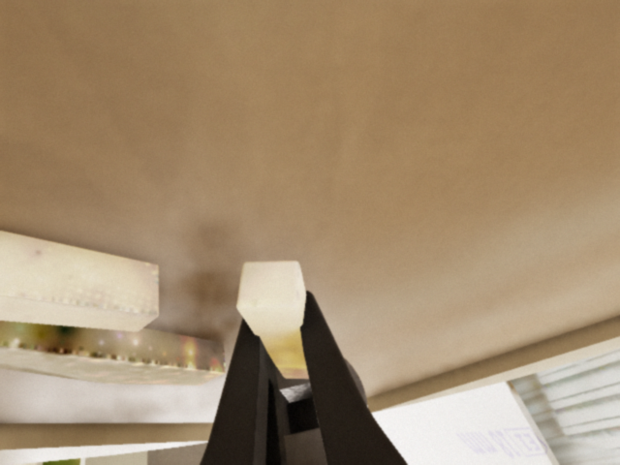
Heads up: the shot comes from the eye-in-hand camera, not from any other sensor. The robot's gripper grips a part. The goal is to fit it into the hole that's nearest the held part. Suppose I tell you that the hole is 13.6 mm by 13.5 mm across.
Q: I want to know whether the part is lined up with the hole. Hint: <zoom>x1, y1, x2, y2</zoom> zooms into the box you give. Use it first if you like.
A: <zoom>180, 265, 380, 465</zoom>
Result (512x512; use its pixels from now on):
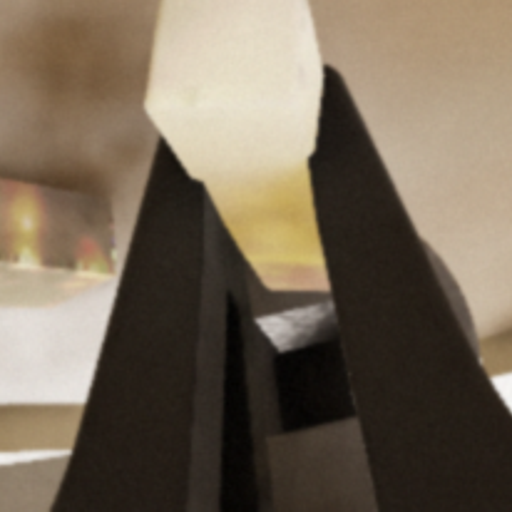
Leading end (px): x=312, y=247
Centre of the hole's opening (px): x=307, y=365
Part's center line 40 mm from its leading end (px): x=246, y=86
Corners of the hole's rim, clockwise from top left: x=244, y=318, x=352, y=296, x=373, y=415, x=259, y=438
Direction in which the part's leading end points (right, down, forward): [0.11, 0.56, 0.82]
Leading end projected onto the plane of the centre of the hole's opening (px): x=330, y=290
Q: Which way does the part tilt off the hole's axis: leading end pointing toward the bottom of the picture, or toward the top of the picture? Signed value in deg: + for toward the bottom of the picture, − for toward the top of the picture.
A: 3
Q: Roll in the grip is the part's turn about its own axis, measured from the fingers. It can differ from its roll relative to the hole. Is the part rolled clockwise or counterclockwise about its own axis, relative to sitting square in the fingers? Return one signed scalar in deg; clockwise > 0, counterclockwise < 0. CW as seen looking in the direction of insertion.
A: 12
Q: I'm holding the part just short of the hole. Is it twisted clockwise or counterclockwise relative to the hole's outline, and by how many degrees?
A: Clockwise, 12 degrees.
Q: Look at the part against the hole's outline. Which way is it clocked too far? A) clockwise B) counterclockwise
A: A
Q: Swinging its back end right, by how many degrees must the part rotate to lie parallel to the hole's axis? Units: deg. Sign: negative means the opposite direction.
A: 1
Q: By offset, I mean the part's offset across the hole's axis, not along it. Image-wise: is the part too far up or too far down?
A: Too far up
